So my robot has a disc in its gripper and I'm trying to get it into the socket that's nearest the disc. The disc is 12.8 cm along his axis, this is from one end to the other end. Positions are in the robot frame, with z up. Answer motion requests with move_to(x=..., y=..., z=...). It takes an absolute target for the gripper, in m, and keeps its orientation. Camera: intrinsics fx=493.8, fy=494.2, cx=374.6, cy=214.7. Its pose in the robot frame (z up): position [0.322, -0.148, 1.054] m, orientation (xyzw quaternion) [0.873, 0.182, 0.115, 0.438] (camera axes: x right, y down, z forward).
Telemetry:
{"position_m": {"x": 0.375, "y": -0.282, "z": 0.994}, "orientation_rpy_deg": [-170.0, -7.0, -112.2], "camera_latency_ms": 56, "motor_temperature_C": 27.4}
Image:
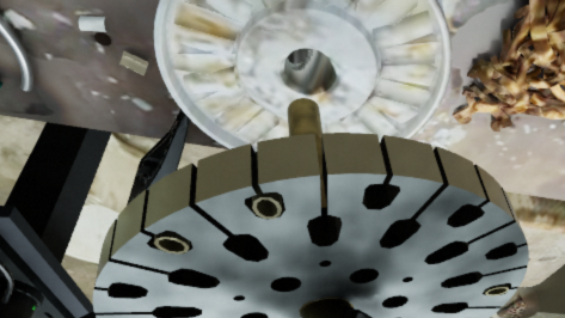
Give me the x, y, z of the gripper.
{"x": 0.375, "y": -0.282, "z": 0.994}
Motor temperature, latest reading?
27.4 C
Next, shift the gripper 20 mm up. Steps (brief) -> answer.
Now at {"x": 0.375, "y": -0.282, "z": 0.994}
Move by {"x": 0.000, "y": 0.000, "z": 0.020}
x: 0.375 + 0.000 = 0.375
y: -0.282 + 0.000 = -0.282
z: 0.994 + 0.020 = 1.014
Answer: move_to(x=0.375, y=-0.282, z=1.014)
